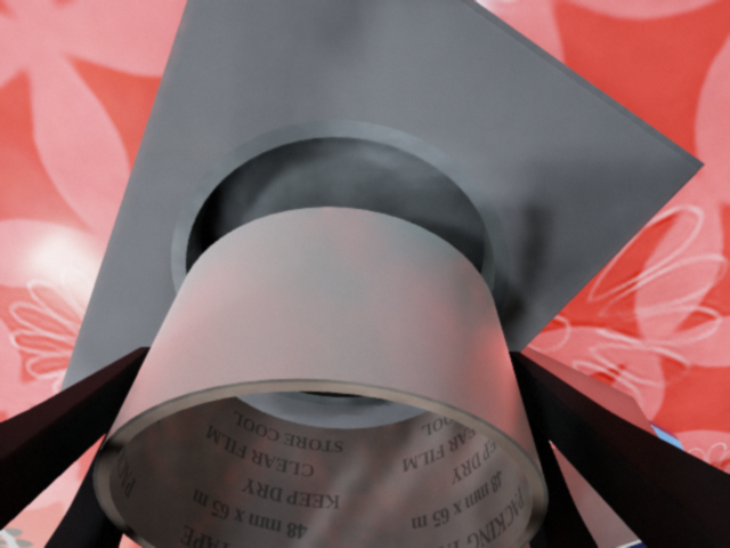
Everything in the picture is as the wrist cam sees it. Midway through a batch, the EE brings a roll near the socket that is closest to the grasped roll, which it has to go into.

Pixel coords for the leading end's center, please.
[337, 343]
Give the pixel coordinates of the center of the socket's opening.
[340, 289]
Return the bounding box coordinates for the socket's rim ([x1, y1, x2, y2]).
[186, 137, 494, 397]
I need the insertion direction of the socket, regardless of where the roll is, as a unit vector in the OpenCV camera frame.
[0.00, -0.53, 0.85]
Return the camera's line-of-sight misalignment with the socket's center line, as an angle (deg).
34
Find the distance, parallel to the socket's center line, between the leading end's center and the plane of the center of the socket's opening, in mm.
15.8 mm
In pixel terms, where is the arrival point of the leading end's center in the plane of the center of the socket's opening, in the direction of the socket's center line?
[340, 308]
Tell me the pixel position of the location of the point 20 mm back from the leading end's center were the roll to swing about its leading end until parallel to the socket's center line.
[333, 401]
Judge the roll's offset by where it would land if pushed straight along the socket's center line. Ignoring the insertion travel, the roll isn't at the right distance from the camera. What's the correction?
Bring it closer to the camera.
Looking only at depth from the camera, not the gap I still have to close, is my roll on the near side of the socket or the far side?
It's on the far side.
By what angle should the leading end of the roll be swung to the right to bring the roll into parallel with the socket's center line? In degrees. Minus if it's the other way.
0
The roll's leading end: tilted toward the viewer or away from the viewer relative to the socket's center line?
Toward
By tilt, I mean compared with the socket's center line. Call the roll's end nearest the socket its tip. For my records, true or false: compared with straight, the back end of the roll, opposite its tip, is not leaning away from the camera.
False
